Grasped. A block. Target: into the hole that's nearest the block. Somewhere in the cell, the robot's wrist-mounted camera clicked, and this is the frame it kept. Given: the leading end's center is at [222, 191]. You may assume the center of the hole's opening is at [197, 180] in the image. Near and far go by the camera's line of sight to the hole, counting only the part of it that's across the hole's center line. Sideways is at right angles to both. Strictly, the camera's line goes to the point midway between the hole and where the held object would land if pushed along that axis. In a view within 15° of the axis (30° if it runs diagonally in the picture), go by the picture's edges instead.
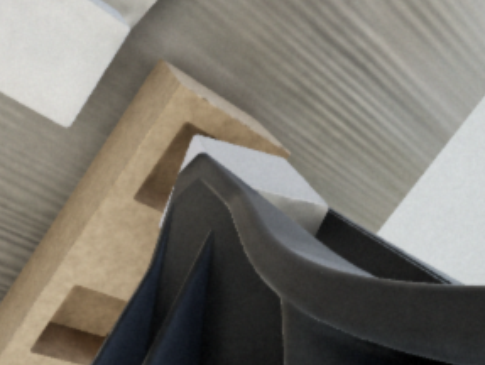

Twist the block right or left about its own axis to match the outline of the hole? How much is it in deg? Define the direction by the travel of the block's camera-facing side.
Right, 14 degrees
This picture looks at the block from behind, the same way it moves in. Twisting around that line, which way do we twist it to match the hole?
Clockwise.
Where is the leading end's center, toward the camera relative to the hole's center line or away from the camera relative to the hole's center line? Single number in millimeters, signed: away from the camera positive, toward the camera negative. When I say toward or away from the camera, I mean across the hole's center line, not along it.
-2.8
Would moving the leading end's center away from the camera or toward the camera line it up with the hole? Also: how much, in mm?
Away, 2.8 mm
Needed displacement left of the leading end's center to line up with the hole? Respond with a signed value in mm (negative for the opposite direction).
4.9
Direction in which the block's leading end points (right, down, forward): [-0.28, -0.39, 0.87]
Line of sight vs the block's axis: 32 degrees
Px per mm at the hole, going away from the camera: 2.7
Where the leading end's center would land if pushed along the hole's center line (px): [206, 166]
